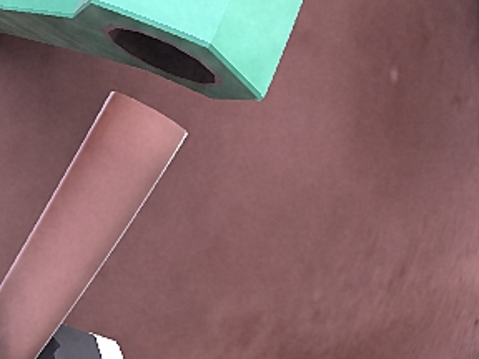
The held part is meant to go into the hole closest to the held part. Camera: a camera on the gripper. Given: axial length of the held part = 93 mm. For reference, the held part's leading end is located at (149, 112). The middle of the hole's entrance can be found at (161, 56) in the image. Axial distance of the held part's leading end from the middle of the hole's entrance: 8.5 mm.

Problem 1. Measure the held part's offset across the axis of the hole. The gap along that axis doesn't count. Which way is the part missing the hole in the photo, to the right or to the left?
It's missing it to the right.

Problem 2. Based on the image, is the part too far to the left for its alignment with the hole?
No

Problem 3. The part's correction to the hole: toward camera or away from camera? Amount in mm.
Away from camera, 3.0 mm.

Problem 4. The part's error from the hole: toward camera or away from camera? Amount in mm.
Toward camera, 3.0 mm.

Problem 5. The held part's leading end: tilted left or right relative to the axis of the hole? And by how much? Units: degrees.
Right, 3°

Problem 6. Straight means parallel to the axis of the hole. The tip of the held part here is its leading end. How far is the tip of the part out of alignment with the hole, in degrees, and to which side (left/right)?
3 degrees, right

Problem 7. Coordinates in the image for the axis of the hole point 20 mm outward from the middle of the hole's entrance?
(101, 181)

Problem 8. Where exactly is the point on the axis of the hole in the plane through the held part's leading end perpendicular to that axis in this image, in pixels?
(136, 109)

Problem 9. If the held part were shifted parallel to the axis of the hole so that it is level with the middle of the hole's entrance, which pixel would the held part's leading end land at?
(174, 58)
